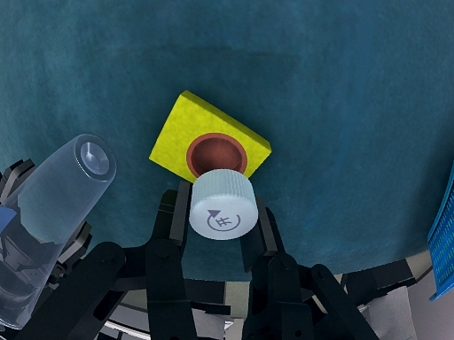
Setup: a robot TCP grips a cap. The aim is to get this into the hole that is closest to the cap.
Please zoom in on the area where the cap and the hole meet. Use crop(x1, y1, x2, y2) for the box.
crop(120, 90, 280, 250)
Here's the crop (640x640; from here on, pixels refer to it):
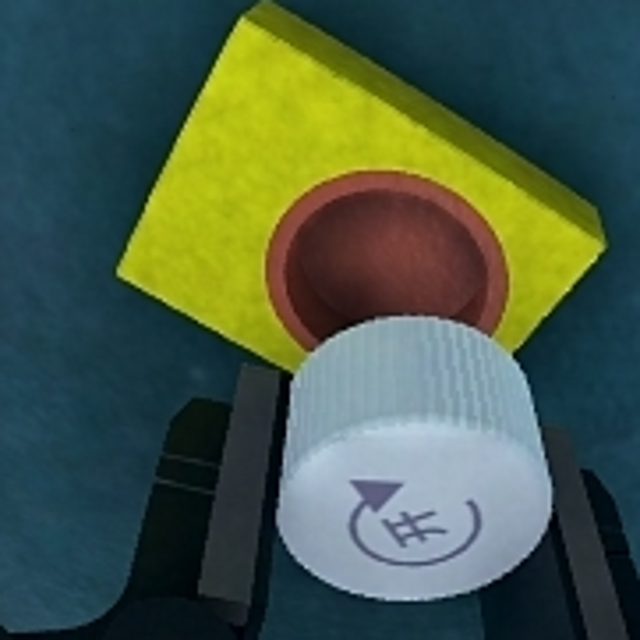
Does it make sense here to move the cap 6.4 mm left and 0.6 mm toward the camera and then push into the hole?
Not yet. Swing the cap's rear end 8 degrees left, pivoting on its leading end. Then make that move, and push it straight in.
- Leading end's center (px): (408, 415)
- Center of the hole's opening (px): (385, 284)
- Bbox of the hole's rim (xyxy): [284, 189, 488, 367]
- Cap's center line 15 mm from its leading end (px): (413, 503)
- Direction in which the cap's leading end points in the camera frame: [-0.06, -0.57, 0.82]
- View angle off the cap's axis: 42 degrees
